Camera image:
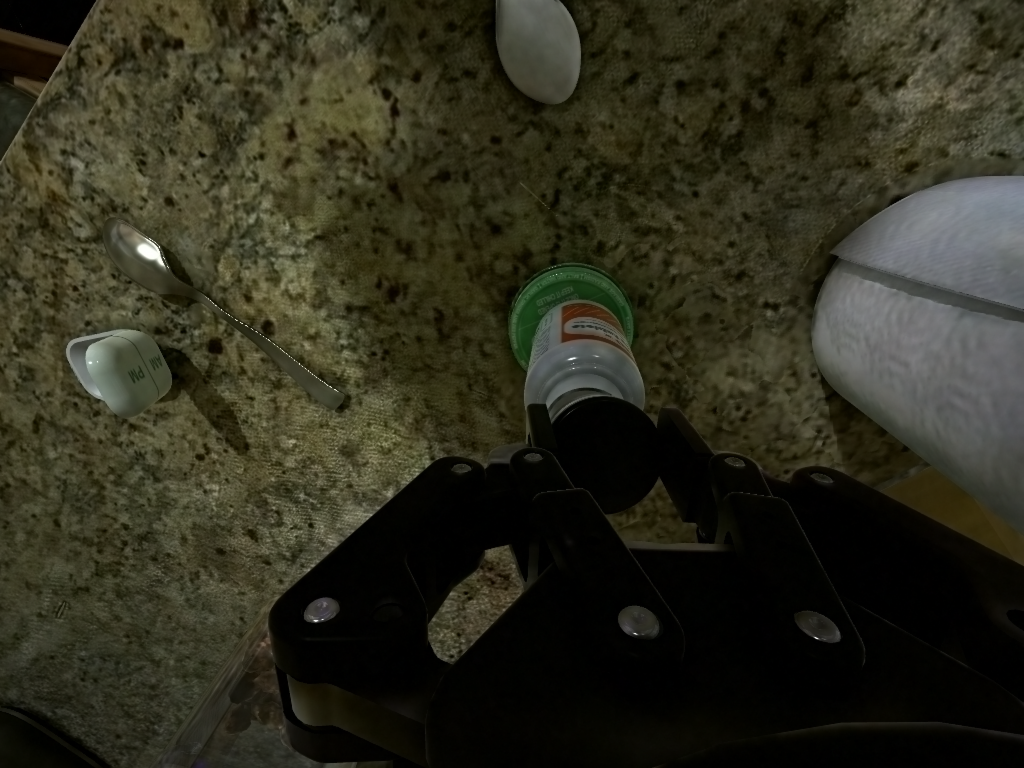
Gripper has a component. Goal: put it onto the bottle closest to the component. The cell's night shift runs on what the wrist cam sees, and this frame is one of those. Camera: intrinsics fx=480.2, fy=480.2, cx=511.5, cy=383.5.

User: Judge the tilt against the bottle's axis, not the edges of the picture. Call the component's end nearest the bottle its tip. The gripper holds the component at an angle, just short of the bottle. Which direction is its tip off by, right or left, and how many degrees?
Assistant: Left, 8.3 degrees
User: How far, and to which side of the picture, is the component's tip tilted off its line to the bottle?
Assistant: 8.3° to the left
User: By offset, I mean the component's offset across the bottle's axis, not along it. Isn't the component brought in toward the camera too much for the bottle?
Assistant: No
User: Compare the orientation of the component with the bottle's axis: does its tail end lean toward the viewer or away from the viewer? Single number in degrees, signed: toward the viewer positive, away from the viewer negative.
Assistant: 18.2
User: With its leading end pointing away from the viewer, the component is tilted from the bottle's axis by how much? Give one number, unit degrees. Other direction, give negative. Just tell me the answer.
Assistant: 18.2
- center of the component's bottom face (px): [596, 448]
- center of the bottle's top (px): [586, 426]
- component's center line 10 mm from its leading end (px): [601, 454]
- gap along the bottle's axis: 8.3 mm
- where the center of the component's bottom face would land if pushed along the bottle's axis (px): [594, 437]
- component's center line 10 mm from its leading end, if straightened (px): [598, 463]
